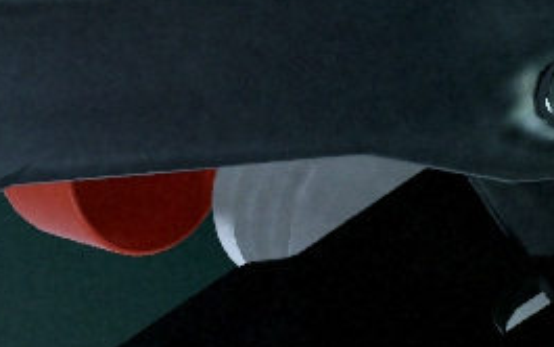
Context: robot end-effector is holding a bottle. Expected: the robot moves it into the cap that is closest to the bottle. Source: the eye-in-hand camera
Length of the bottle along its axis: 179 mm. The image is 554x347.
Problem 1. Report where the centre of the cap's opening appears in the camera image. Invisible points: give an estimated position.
(152, 148)
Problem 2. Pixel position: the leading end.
(280, 181)
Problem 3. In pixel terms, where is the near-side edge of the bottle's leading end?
(210, 167)
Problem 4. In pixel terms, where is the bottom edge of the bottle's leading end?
(255, 269)
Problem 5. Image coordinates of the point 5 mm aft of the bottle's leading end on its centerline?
(305, 191)
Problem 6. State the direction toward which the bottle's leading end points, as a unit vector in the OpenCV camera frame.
[-0.56, -0.21, 0.80]
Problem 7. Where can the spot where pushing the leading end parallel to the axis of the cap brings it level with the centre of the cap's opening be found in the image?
(201, 166)
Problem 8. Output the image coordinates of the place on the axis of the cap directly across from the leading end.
(230, 162)
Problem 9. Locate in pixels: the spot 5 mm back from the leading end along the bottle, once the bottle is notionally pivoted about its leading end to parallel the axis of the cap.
(308, 186)
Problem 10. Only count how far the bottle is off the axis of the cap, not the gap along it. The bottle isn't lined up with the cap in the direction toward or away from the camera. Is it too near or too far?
Too far
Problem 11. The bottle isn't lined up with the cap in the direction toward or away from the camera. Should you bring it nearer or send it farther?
Nearer
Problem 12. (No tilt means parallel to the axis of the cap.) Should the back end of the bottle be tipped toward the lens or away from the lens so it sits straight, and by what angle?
Away from the lens, 3.7°
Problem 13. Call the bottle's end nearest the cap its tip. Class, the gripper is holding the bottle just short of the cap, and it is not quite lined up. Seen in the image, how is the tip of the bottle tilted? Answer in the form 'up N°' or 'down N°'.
up 8.2°
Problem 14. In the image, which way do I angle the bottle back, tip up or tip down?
Tip down
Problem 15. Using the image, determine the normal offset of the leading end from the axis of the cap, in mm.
9.4 mm
